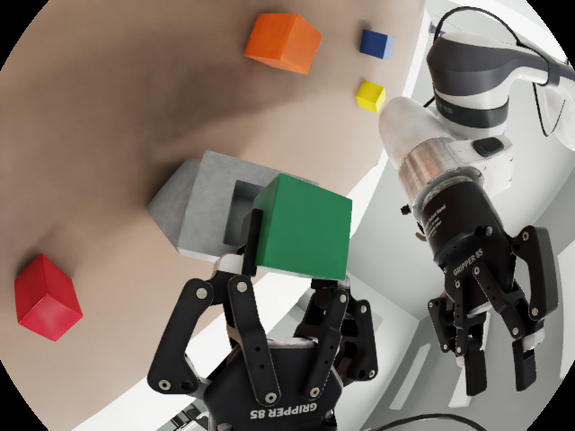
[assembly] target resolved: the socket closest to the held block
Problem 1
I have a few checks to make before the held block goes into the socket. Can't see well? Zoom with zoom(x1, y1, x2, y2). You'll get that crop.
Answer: zoom(150, 150, 390, 390)
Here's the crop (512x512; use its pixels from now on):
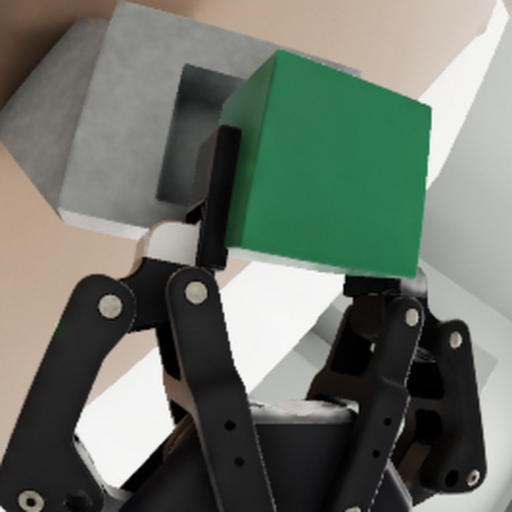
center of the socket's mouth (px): (240, 144)
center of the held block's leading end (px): (276, 190)
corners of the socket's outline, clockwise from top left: (184, 62), (312, 98), (300, 228), (155, 199)
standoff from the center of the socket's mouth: 5.6 mm
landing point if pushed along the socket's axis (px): (270, 194)
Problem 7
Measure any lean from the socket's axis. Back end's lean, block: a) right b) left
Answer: a
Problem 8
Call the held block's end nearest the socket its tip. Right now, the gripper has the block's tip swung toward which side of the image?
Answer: Left
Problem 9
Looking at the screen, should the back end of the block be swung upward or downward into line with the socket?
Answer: upward
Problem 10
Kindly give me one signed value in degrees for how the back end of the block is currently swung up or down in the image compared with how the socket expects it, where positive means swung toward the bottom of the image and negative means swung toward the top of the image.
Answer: +6.0°
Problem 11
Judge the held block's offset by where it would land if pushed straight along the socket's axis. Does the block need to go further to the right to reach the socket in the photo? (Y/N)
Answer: N
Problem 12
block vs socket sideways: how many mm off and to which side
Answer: 11.3 mm, right
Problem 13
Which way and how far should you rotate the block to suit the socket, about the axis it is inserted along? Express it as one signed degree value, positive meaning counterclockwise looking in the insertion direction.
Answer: +1.7°
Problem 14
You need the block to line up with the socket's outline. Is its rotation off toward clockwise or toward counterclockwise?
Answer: It's off toward clockwise.
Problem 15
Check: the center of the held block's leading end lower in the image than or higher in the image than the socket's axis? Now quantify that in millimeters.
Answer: 16.5 mm lower
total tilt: 6.2°
